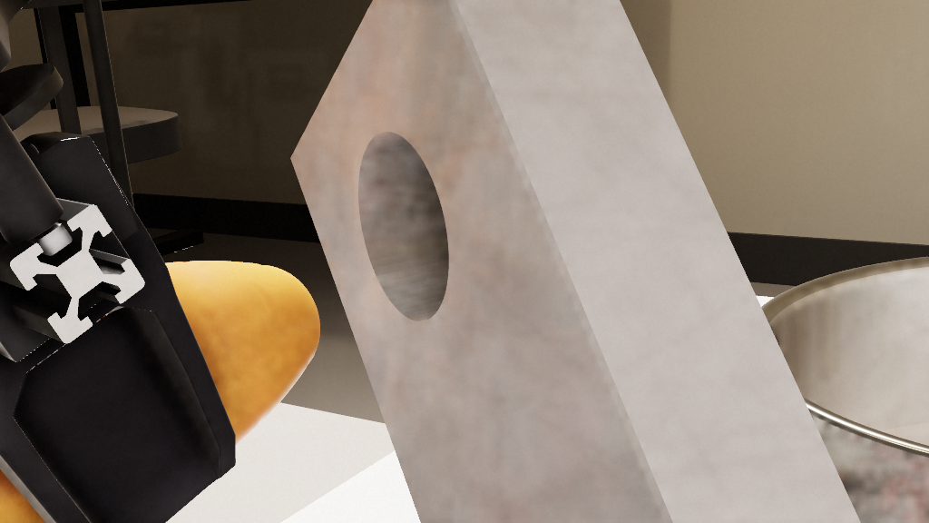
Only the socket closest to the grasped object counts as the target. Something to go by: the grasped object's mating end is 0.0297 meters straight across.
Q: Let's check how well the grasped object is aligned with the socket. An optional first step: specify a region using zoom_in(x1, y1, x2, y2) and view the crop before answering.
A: zoom_in(100, 13, 610, 523)
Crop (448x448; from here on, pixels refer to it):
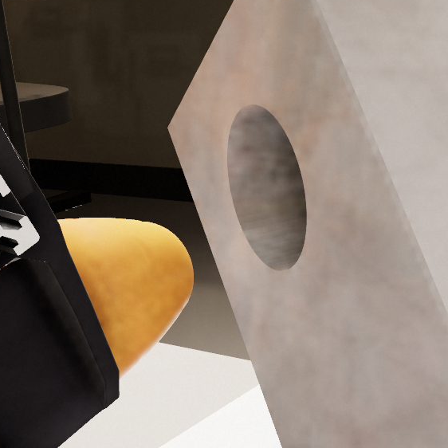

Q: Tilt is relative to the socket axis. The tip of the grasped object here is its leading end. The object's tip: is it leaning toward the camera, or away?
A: away

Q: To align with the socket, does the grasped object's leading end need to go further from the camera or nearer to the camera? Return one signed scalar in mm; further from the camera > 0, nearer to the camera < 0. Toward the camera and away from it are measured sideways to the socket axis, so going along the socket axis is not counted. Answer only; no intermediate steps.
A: -9.6
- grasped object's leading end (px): (182, 257)
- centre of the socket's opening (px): (264, 188)
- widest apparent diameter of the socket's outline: 169 px
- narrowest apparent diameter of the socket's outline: 72 px
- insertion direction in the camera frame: [0.86, -0.20, 0.47]
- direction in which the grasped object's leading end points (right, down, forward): [0.74, -0.34, 0.58]
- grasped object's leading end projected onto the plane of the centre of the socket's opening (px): (254, 240)
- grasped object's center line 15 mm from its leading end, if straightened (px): (103, 275)
